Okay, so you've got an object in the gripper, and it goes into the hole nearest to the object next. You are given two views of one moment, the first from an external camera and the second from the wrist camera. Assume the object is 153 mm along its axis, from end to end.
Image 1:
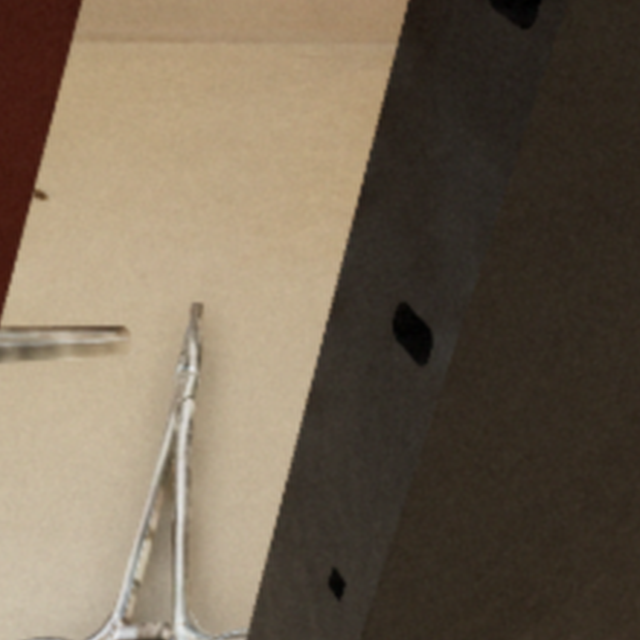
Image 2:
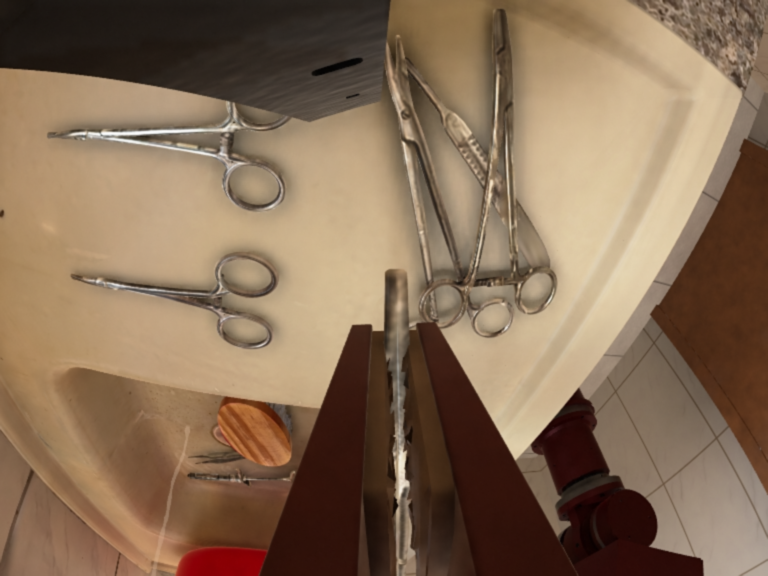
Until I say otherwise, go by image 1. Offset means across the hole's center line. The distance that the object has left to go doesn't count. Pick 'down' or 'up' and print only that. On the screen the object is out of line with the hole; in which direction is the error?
up

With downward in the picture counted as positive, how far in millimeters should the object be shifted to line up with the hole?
+1.7 mm

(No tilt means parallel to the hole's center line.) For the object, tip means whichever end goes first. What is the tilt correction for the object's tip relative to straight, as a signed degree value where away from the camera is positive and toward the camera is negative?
+15°

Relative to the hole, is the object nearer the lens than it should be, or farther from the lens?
Nearer

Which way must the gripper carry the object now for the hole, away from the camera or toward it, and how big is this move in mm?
Away from the camera, 1.4 mm.

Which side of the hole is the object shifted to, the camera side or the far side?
The camera side, 1.4 mm.

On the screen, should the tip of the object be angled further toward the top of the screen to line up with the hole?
Yes

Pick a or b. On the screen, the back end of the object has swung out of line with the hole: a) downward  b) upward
b

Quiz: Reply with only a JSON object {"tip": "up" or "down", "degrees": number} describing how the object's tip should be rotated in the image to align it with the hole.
{"tip": "up", "degrees": 3}
